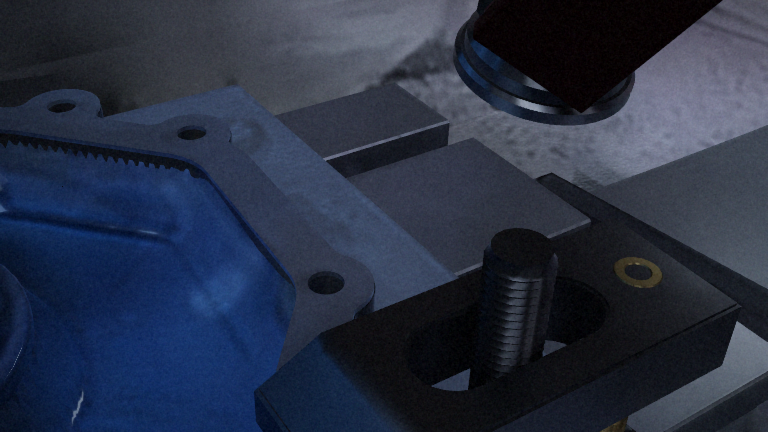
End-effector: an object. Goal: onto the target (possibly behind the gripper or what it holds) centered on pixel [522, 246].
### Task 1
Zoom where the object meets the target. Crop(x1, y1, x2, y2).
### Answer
crop(400, 0, 760, 360)
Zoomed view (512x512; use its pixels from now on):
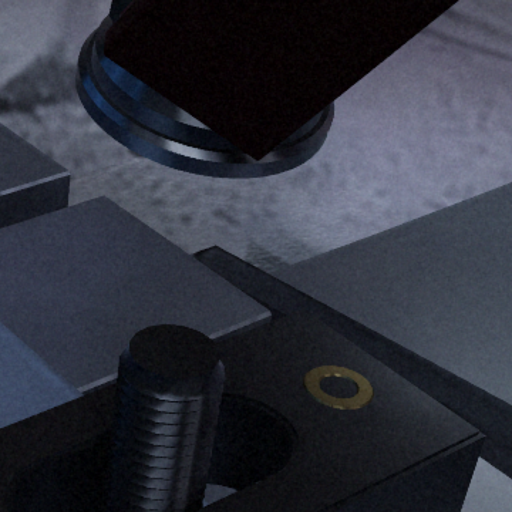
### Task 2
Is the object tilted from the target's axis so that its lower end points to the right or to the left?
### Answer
Left
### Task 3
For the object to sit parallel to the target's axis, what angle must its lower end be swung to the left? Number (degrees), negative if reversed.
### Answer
-7
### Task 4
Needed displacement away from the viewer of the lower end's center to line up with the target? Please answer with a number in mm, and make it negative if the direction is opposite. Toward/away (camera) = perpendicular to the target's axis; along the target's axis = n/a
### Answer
-4
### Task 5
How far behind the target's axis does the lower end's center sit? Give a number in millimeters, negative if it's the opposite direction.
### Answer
4
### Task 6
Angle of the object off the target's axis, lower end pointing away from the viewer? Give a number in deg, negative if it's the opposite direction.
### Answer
9
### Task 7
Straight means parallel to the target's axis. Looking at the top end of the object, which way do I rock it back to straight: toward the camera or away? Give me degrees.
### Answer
Away from the camera, 9°
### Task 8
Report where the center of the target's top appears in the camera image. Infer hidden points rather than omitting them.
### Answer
[174, 350]
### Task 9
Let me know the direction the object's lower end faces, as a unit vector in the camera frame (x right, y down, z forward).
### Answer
[-0.12, 0.70, 0.70]
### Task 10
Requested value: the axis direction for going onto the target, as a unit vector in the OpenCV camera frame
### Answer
[-0.03, 0.82, 0.57]
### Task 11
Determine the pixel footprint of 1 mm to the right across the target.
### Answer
7.3
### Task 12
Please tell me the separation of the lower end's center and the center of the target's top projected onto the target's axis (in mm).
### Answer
37
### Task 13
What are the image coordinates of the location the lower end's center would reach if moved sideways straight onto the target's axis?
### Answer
[209, 109]
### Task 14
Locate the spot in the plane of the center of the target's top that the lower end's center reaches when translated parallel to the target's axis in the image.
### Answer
[168, 333]
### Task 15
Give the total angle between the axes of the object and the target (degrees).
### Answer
12
